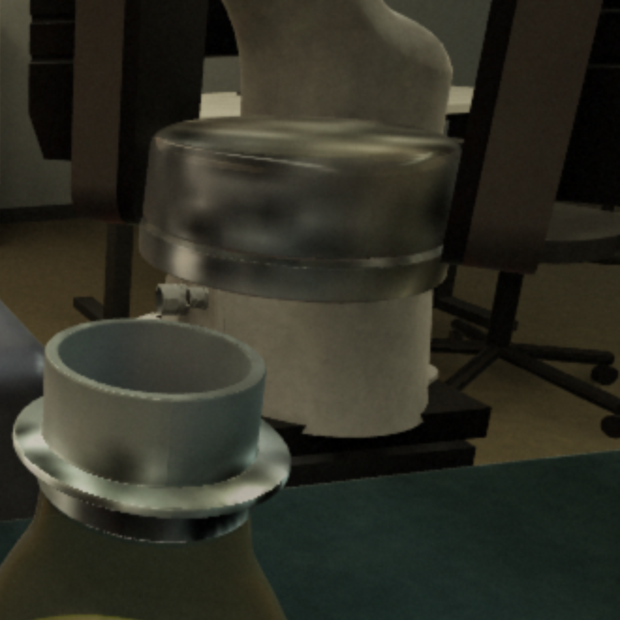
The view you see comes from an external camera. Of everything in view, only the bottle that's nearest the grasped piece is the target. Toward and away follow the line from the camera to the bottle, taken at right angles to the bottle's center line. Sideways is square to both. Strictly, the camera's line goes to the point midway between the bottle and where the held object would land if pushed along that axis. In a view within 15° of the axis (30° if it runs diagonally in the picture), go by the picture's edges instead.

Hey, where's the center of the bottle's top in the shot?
x=151, y=352

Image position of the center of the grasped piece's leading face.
x=282, y=256

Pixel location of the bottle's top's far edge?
x=160, y=318

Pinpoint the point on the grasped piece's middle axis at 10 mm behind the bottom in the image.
x=294, y=157

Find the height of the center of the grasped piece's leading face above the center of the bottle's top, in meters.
0.0140

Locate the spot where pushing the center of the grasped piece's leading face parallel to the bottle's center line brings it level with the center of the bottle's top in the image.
x=268, y=383

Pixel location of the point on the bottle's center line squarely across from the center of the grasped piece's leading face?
x=159, y=236

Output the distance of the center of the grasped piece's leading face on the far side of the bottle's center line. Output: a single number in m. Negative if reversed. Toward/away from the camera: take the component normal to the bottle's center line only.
-0.0056

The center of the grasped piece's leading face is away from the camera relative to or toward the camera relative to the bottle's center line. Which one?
toward

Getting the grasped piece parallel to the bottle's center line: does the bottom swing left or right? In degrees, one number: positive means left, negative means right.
-1

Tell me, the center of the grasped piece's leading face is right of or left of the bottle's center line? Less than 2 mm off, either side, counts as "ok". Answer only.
right

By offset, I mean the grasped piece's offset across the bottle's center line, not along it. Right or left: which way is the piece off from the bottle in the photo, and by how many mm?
Right, 12.4 mm

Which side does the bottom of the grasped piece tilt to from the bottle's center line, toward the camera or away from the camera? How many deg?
2° away

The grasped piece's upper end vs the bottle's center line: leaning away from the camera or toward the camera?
toward

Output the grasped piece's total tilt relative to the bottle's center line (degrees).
2
